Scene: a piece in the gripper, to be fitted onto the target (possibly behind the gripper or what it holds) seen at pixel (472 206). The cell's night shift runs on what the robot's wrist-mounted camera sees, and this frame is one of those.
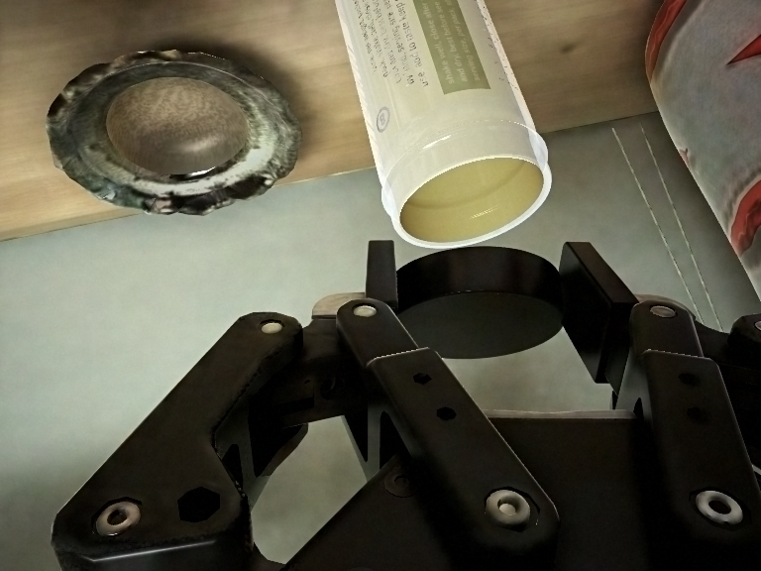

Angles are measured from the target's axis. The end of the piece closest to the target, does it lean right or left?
It leans right.

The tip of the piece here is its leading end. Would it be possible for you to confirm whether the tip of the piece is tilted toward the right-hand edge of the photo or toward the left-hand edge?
It is tilted toward the right-hand edge.

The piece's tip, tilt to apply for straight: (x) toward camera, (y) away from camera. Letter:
x

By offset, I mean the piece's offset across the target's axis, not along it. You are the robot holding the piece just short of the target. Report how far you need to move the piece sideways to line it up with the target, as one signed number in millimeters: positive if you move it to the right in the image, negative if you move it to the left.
+7.4 mm

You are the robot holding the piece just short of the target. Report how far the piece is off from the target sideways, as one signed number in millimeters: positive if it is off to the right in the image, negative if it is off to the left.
-7.4 mm

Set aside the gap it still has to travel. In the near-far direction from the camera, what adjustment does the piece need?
Move it nearer the camera.

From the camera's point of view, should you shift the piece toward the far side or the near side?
The near side
